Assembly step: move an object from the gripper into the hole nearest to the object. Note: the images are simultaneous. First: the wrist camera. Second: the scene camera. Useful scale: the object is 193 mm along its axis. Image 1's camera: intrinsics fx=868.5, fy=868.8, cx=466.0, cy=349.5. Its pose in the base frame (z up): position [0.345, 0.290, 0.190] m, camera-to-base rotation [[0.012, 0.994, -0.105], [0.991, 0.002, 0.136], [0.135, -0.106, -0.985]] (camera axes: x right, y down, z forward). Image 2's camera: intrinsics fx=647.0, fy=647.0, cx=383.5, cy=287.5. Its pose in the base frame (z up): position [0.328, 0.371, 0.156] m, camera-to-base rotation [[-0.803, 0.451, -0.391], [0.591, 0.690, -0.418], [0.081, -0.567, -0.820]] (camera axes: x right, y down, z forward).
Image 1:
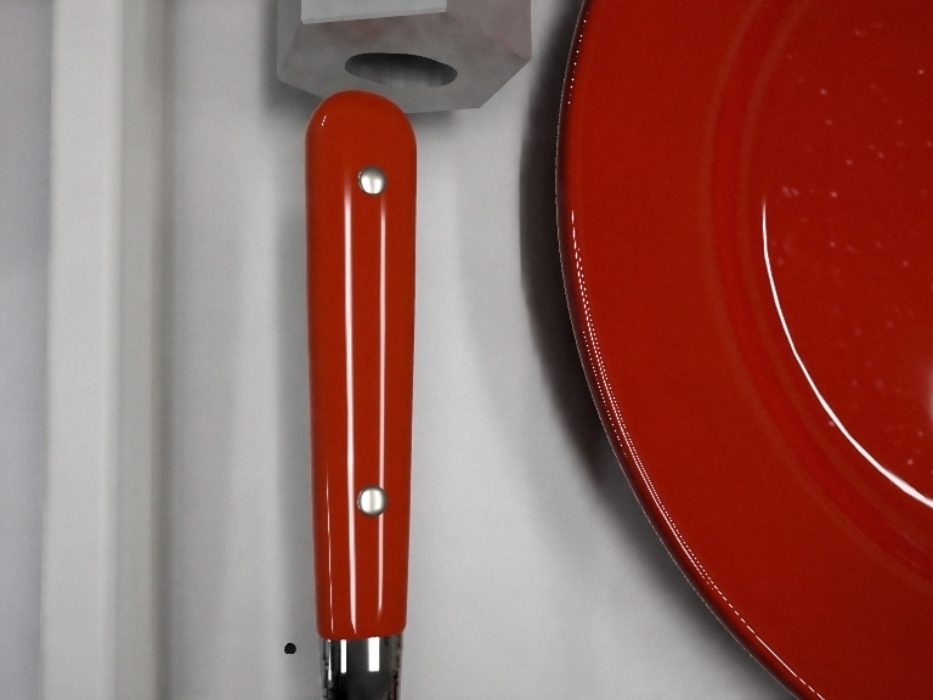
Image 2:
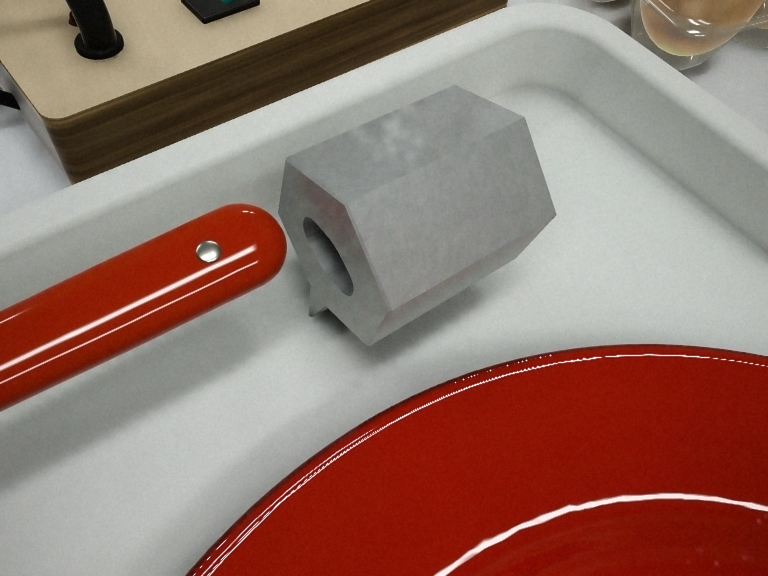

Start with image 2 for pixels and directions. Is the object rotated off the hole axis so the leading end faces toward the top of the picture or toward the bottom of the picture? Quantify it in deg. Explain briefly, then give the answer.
Leading end at (280, 228)
50 mm back along its center line: (41, 340)
If it were straight, that would be at (42, 342)
The difference has a component of 1.8 px toward the top of the picture
At about 5.6 px/mm, that's 1.8 / 5.6 = 0.3 mm
Its back end leans asin(0.3 / 50) = 0° that way
Final answer: 0 degrees
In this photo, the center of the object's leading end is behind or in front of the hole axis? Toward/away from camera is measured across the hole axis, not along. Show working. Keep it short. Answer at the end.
Image 2: leading end at (280, 228), hole at (327, 256)
Image 1: leading end at (361, 92), hole at (401, 71)
Let g be the gap along the axis, d the offset away from image 2's camera, and s the offset downward in image 2
s ≈ -10.0 mm
In image 2 it looks 6.0 mm out along the axis: 0.94 g + 0.34 d + 0.01 s = 6.0
In image 1 it looks -6.7 mm across the axis (right is positive): -0.61 d + 0.79 s = -6.7
Solving: g = 7.2 mm, d = -2.0 mm
Final answer: In front
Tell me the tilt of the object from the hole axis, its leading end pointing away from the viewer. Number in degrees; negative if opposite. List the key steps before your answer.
If it were straight, the object would be seen about 73° from end-on
It's seen about 72° from end-on
Its back end leans 73 - 72 = 1° toward the viewer, so its leading end points away from the viewer
Final answer: 1
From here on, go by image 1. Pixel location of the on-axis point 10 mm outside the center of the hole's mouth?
(401, 125)
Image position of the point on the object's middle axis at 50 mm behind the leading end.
(361, 391)
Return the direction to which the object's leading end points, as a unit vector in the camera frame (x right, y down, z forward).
[-0.01, -0.99, 0.12]
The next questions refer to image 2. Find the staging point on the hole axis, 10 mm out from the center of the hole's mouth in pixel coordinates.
(288, 276)
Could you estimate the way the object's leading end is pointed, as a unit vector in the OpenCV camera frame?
[0.80, -0.44, 0.40]
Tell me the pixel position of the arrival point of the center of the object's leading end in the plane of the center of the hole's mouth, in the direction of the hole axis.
(309, 214)
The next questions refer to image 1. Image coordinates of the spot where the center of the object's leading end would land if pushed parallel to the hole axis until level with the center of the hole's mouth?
(361, 50)
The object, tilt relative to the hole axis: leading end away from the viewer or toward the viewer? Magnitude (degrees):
Away, 1 degree
